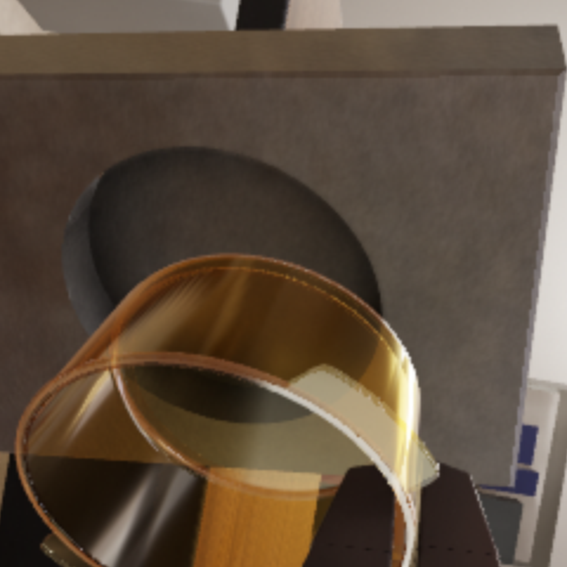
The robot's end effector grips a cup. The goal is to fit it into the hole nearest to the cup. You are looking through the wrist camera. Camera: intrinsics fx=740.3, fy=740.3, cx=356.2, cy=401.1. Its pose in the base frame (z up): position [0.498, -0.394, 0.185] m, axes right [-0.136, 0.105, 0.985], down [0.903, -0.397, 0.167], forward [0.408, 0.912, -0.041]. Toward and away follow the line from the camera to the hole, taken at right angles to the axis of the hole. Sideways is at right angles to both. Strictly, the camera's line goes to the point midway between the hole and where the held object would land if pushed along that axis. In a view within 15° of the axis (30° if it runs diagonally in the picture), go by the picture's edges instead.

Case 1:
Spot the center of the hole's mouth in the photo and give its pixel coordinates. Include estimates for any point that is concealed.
(221, 305)
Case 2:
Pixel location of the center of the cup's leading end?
(264, 389)
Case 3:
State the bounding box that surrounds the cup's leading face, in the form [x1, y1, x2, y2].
[111, 253, 420, 494]
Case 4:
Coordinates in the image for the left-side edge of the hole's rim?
(63, 236)
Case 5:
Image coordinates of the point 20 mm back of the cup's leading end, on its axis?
(241, 447)
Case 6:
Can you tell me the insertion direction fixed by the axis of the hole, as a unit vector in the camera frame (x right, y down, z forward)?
[0.14, -0.66, 0.74]
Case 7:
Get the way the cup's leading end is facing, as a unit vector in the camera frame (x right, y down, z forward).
[0.17, -0.66, 0.73]
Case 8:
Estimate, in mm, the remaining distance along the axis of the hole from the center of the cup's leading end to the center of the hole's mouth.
23.6 mm
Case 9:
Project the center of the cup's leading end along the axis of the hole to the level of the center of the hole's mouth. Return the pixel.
(284, 333)
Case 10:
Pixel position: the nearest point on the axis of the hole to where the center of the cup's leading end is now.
(194, 359)
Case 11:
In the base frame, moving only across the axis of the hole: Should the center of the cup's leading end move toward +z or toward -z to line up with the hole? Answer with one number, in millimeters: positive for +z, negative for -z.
-17.4
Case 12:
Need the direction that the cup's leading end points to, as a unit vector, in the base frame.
[-0.33, 0.95, 0.03]
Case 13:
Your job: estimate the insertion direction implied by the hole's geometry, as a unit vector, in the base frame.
[-0.31, 0.95, 0.00]
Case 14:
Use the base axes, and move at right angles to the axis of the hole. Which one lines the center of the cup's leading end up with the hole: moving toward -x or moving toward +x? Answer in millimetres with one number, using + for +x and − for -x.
-5.8
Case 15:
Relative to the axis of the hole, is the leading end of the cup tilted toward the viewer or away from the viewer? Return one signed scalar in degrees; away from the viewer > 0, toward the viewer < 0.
-1
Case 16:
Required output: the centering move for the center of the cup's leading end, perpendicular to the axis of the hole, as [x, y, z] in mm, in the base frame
[-5.8, -1.9, -17.4]
